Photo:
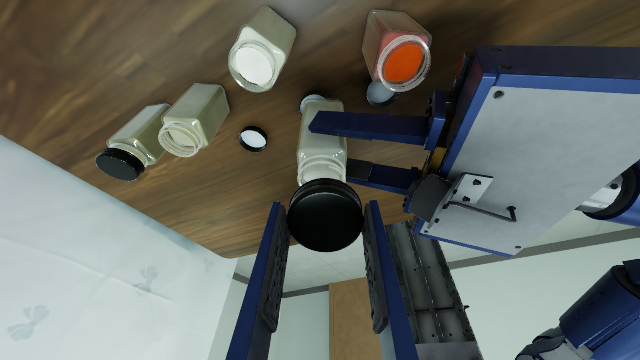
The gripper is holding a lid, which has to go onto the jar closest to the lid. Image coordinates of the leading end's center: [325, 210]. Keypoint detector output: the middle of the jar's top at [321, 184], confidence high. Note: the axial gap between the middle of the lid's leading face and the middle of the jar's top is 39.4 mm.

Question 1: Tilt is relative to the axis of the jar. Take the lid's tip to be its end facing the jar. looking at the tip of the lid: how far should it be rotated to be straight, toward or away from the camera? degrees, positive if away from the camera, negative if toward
-22.5°

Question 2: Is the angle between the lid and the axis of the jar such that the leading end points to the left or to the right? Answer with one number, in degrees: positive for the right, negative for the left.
1.1

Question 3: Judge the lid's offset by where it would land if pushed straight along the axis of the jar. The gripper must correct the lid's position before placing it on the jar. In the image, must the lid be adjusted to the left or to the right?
To the left

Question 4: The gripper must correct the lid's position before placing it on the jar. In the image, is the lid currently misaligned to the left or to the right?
To the right

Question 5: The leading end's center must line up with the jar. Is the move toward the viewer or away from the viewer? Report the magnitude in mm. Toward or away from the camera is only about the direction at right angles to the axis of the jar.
away, 22.4 mm

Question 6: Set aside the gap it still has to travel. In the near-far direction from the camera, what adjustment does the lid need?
Move it farther from the camera.
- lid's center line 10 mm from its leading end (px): [324, 220]
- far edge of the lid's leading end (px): [324, 239]
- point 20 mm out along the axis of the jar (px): [320, 206]
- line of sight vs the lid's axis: 32.4 degrees
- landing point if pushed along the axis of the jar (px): [325, 163]
